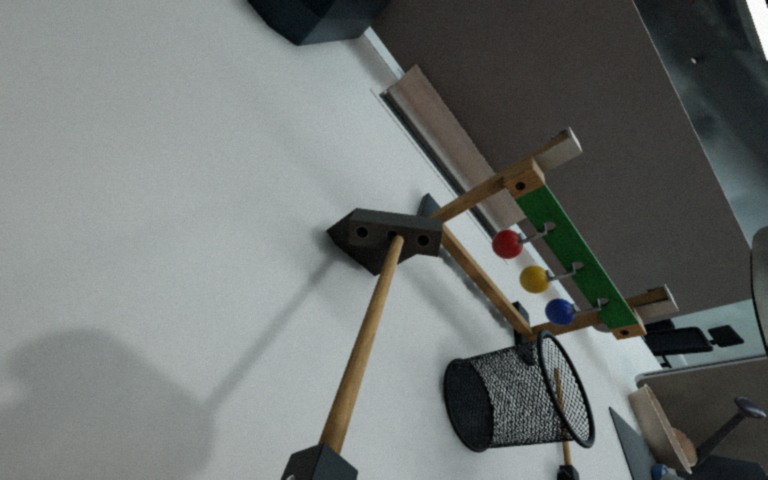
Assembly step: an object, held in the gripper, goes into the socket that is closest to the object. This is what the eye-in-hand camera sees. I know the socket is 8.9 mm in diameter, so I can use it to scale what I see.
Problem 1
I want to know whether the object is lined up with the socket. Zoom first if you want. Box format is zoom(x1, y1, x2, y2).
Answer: zoom(370, 190, 470, 290)
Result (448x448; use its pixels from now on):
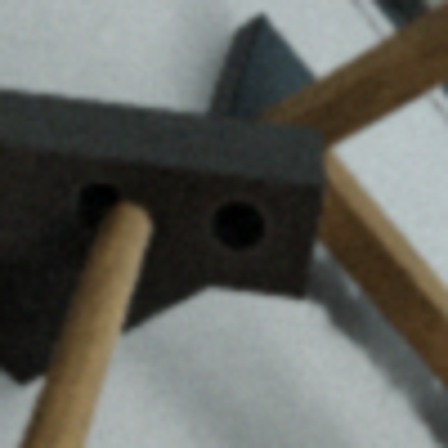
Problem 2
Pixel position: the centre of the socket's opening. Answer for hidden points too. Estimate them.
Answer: [99, 207]
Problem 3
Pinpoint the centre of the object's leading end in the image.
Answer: [127, 221]
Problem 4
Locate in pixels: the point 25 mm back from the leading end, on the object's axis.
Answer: [102, 297]
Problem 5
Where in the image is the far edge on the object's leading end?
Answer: [122, 242]
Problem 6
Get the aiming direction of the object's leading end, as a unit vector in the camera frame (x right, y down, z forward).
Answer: [0.19, -0.46, 0.87]
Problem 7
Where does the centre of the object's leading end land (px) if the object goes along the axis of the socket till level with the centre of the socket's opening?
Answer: [129, 212]
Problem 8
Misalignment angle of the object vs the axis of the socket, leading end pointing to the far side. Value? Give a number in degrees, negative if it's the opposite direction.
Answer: -3
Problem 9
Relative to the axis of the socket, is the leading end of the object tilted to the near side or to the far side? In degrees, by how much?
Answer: 3° to the near side
